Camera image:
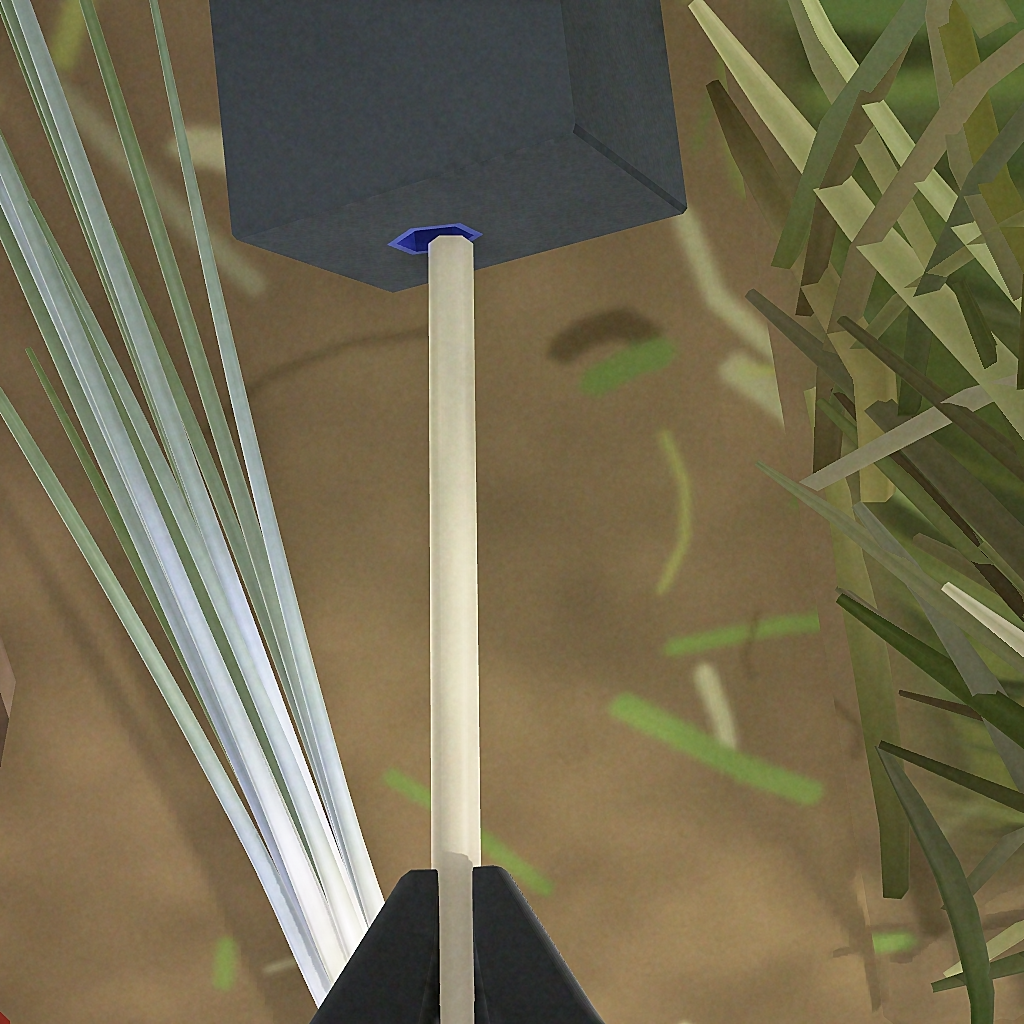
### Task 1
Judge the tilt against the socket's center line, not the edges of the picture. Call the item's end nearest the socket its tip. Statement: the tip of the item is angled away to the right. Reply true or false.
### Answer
true

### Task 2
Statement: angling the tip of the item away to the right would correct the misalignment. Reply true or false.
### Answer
false

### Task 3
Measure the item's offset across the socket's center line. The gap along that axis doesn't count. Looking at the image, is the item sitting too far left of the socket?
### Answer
No

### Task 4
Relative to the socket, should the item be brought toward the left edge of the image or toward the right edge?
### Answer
It should be brought toward the left edge.

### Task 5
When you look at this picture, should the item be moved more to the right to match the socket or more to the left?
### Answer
left

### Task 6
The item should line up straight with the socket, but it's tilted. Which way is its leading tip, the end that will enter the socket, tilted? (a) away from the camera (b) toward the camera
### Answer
a

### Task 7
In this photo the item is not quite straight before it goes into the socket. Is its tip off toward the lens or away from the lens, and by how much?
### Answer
Away from the lens, 6°
